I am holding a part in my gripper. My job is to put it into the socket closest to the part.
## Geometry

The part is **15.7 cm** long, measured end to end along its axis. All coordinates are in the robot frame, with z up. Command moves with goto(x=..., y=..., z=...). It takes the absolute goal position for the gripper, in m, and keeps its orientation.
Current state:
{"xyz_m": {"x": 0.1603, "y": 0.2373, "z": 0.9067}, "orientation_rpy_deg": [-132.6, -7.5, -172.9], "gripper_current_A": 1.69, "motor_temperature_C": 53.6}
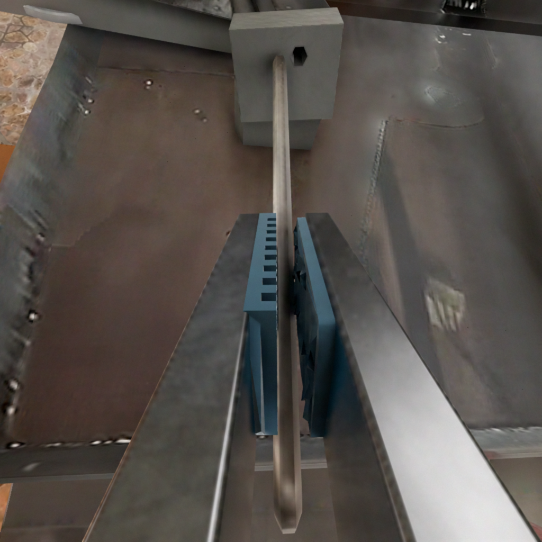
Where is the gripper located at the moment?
{"x": 0.1603, "y": 0.2373, "z": 0.9067}
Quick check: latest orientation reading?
[-132.6, -7.5, -172.9]
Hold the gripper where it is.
goto(x=0.1603, y=0.2373, z=0.9067)
